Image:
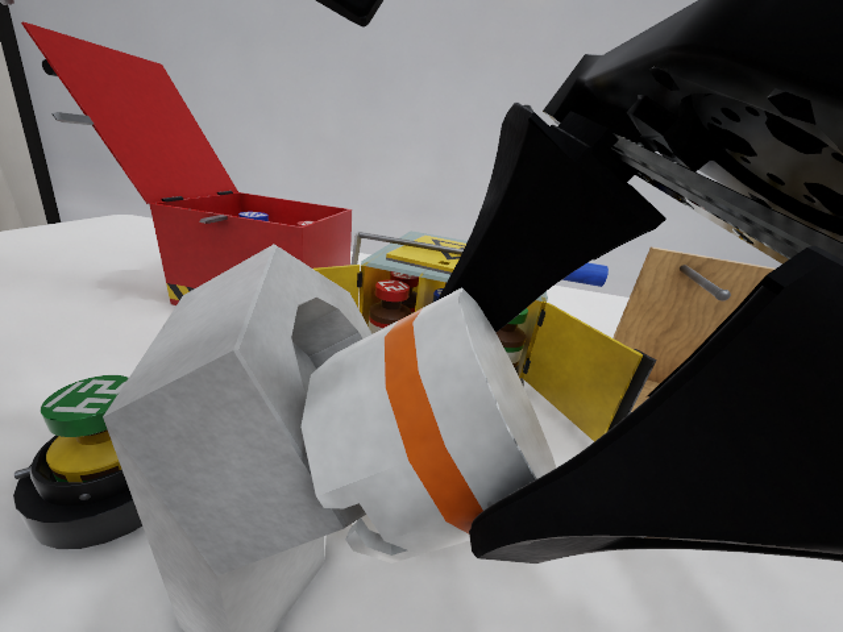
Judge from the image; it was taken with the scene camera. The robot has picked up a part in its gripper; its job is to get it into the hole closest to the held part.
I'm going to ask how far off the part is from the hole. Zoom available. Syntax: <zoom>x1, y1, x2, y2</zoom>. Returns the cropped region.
<zoom>140, 162, 610, 632</zoom>
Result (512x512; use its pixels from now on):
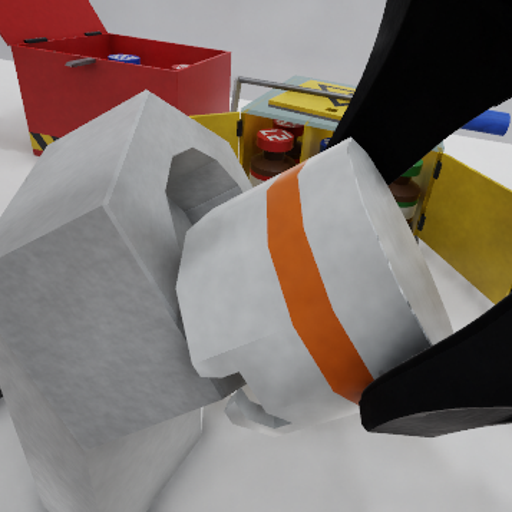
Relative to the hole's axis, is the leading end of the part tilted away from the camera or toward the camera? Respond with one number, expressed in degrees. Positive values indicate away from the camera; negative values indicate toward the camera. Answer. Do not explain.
6
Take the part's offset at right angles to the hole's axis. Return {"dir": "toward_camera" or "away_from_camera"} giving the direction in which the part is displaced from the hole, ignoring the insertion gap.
{"dir": "toward_camera"}
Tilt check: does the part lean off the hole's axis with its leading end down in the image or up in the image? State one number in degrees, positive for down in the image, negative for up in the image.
1
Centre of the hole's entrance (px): (227, 229)
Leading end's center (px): (254, 307)
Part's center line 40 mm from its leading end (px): (376, 257)
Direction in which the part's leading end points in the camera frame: [-0.86, 0.44, 0.27]
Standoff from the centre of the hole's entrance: 7.5 mm
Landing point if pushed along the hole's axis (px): (232, 316)
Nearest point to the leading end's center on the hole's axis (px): (245, 220)
